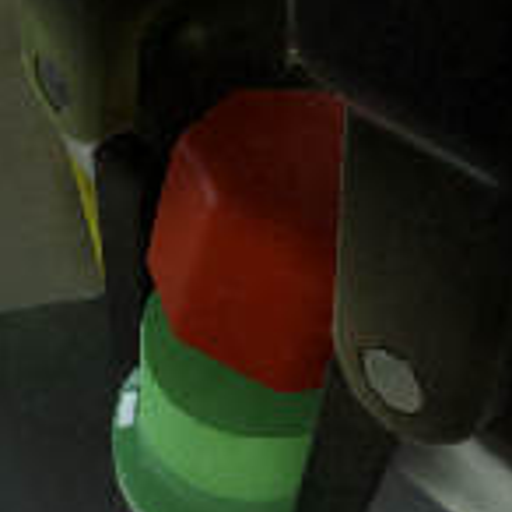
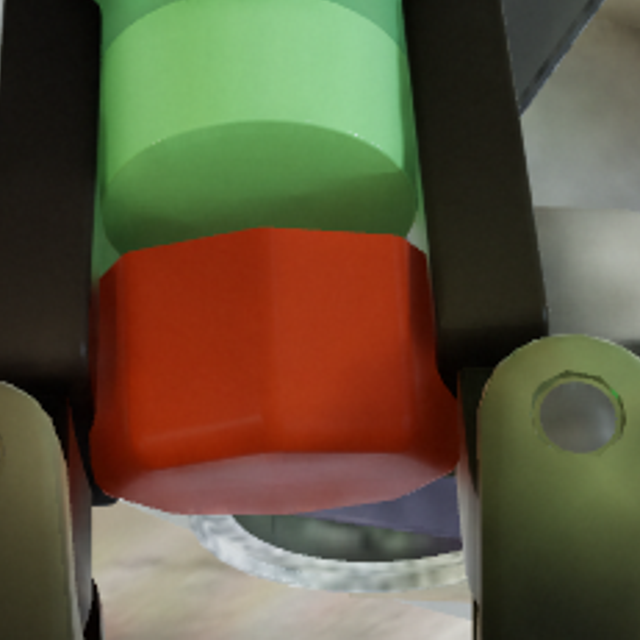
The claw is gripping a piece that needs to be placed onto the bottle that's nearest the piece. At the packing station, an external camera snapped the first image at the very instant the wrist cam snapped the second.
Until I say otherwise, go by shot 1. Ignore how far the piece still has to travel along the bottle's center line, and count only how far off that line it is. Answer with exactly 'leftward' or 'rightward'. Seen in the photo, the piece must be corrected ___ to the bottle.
leftward
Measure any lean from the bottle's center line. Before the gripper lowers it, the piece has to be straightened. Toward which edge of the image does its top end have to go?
Left
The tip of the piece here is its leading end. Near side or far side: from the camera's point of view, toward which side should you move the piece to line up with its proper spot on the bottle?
Near side
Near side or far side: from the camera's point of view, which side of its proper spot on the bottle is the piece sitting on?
Far side
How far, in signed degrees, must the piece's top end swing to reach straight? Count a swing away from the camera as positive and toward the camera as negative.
-13°
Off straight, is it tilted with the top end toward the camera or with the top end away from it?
Top away
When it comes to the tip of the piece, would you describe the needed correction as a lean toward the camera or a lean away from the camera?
Away
